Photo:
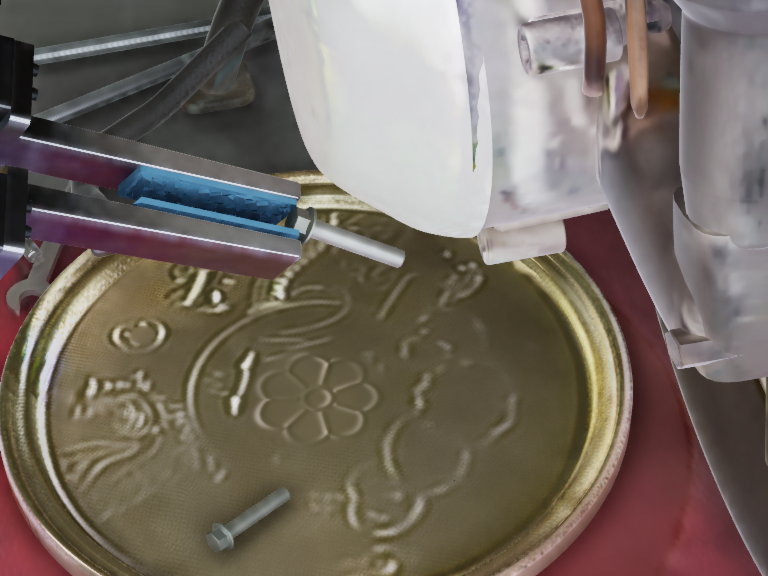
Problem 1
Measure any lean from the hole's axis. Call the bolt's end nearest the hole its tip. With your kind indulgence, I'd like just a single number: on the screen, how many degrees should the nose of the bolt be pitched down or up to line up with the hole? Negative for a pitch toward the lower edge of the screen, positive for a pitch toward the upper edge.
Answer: +27°

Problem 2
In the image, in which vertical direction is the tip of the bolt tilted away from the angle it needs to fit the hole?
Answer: Down

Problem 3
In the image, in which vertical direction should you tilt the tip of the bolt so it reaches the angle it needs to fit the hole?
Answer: Up

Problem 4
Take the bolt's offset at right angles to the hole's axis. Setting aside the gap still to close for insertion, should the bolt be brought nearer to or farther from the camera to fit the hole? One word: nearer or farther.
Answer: farther

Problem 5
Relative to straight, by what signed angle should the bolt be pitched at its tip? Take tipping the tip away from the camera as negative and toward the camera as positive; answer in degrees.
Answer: +20°

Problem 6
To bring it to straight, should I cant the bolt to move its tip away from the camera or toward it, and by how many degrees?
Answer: Tip toward the camera, 20°

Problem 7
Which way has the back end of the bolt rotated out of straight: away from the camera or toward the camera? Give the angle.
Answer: Toward the camera, 20°
